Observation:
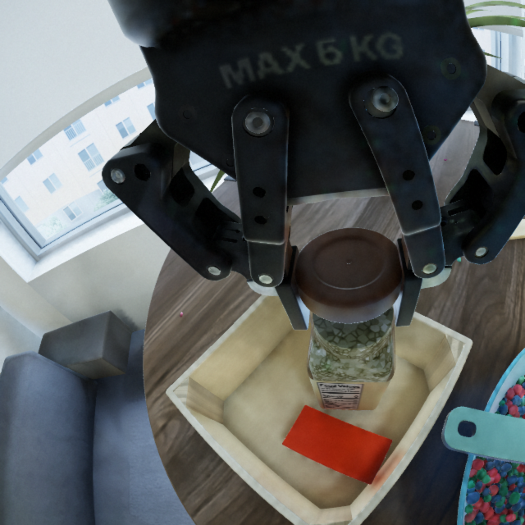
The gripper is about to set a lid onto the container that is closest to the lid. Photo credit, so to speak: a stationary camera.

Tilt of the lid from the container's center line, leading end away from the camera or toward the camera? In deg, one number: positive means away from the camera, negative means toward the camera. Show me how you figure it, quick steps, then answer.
Leading end at [349, 279]
10 mm back along its center line: [348, 263]
If it were straight, that would be at [348, 264]
The difference has a component of 1.2 px away from the camera
At about 1.88 px/mm, that's 1.2 / 1.88 = 0.6 mm
Its upper end leans asin(0.6 / 10) = 3° that way, so its leading end points toward the camera
=> -3

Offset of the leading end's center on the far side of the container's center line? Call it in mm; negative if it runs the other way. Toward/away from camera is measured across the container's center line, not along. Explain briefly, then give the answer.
Leading end at [349, 279], container at [353, 309]
Gap along the axis ≈ 4.2 mm
Pushed straight on, it lands at [349, 285]
Its miss has a component of 23.9 px away from the camera
Scale that way ≈ 1.94 px/mm
Offset = 23.9 / 1.94 = 12.3 mm
=> +12.3

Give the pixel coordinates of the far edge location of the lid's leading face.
[348, 245]

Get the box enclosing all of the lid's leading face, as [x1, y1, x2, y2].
[298, 245, 401, 324]

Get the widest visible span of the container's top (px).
88 px

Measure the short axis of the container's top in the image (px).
75 px

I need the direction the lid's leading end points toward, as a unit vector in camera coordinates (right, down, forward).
[0.26, 0.71, 0.65]

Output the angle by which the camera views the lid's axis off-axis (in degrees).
42°

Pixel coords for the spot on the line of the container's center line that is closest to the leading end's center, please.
[353, 304]
